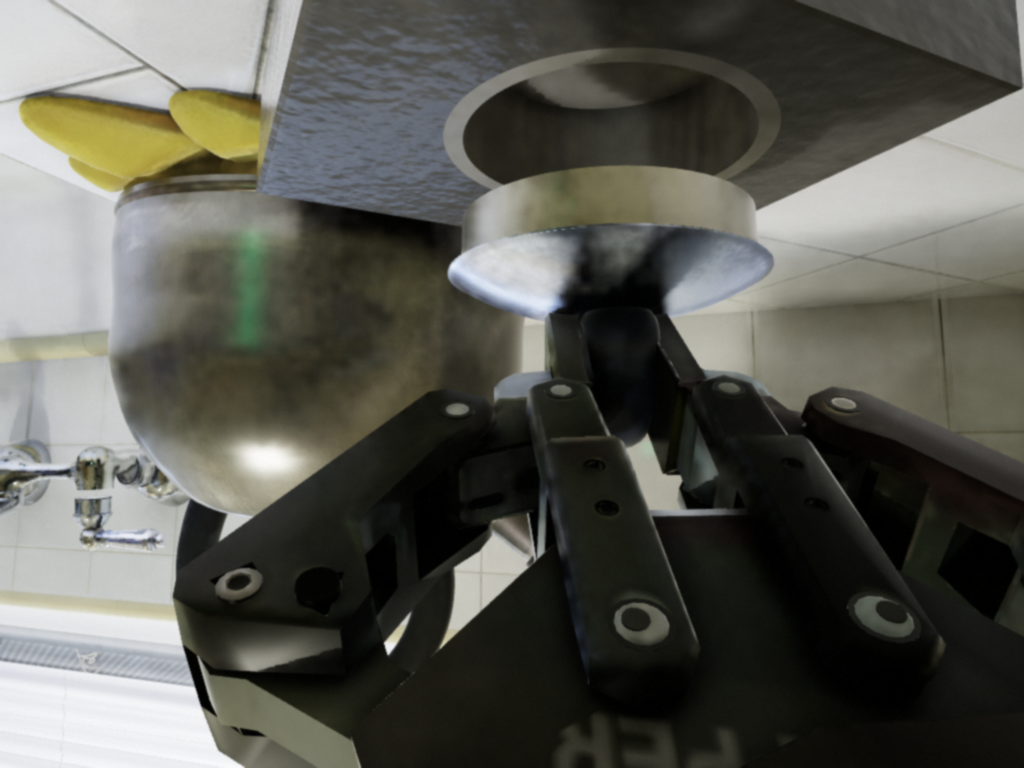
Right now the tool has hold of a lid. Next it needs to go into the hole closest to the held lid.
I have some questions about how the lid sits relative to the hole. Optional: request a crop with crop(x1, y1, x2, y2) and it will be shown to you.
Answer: crop(260, 0, 830, 570)
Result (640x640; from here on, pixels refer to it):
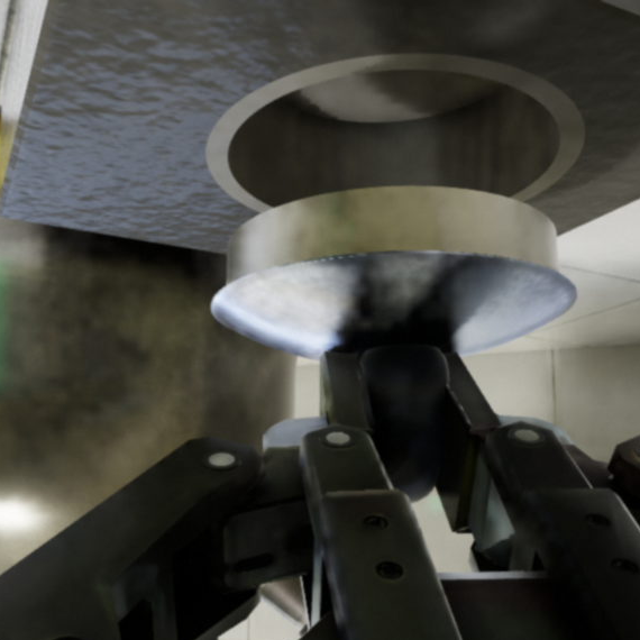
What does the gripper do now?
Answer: Move the lid 0.6 mm to the right and 14.6 mm away from the viewer. Then guide it straight in.
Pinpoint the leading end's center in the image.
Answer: [387, 252]
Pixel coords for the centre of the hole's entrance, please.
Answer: [389, 163]
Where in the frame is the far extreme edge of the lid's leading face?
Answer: [387, 297]
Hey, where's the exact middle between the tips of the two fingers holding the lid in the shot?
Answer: [385, 393]
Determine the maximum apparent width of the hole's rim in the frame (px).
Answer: 332 px
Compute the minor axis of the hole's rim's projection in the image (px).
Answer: 154 px
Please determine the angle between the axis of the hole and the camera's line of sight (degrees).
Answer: 64°
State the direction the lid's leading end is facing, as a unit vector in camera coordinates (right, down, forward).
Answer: [0.00, -0.99, 0.11]
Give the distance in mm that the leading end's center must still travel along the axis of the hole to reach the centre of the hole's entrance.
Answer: 27.1 mm
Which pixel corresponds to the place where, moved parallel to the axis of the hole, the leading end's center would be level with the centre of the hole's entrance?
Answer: [386, 132]
